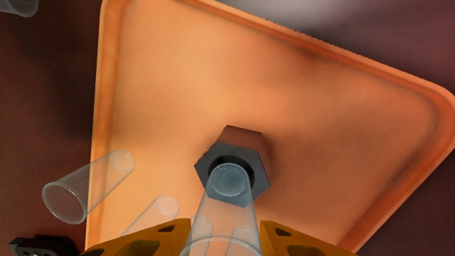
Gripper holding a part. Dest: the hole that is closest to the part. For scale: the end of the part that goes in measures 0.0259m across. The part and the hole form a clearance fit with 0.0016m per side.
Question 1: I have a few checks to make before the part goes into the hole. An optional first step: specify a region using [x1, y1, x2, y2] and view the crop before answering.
[140, 96, 300, 256]
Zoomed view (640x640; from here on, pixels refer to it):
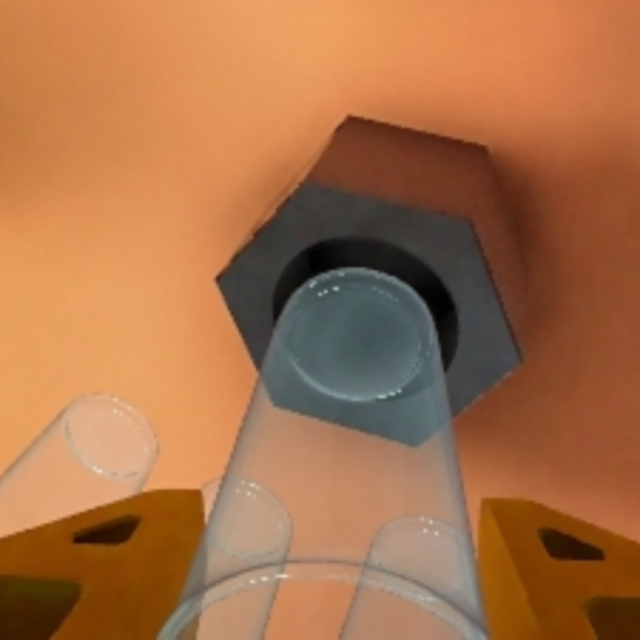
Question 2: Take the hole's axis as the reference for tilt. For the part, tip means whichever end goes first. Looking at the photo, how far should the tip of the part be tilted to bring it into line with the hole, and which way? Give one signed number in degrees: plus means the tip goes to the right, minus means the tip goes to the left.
9.5°
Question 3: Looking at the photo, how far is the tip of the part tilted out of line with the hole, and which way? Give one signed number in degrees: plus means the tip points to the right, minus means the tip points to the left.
-9.5°
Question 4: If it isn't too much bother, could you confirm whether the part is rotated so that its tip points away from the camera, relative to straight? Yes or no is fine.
Yes
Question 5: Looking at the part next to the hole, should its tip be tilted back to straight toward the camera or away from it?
Its tip should be tilted back toward the camera.
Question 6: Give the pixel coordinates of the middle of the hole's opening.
[363, 321]
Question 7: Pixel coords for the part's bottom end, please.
[356, 336]
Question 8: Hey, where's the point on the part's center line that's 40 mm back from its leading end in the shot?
[337, 565]
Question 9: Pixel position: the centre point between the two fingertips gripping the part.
[336, 531]
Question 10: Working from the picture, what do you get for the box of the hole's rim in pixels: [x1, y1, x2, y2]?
[272, 236, 458, 401]
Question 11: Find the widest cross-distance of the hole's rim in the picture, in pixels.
193 px
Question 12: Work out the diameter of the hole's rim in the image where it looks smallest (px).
157 px
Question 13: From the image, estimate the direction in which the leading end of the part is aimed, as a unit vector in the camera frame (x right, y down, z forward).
[0.06, -0.35, 0.93]
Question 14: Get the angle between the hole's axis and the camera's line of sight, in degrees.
36.2°
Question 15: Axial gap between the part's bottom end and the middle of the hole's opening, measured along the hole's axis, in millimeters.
3.8 mm
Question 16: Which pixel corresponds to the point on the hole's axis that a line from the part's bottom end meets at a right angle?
[357, 336]
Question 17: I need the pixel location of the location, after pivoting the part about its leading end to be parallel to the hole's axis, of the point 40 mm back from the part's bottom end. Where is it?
[270, 559]
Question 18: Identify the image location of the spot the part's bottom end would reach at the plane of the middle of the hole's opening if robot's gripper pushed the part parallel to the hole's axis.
[362, 322]
